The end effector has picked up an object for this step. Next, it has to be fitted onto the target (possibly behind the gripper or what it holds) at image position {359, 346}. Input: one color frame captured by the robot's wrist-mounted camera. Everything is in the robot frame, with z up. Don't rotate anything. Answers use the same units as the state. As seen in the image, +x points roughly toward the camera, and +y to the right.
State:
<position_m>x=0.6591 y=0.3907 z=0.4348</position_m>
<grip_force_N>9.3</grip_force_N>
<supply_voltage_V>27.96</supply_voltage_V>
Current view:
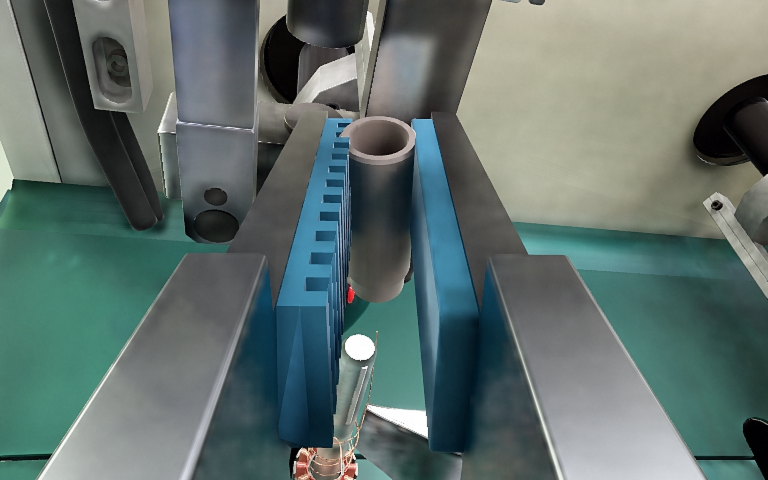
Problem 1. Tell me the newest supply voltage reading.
27.96 V
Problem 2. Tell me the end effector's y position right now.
0.3907
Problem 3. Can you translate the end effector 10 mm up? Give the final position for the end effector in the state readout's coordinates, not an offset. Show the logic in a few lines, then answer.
Now at x=0.6591 y=0.3907 z=0.4348
Move by x=0.0000 y=0.0000 z=0.0100
x: 0.6591 + 0.0000 = 0.6591
y: 0.3907 + 0.0000 = 0.3907
z: 0.4348 + 0.0100 = 0.4448
Answer: x=0.6591 y=0.3907 z=0.4448
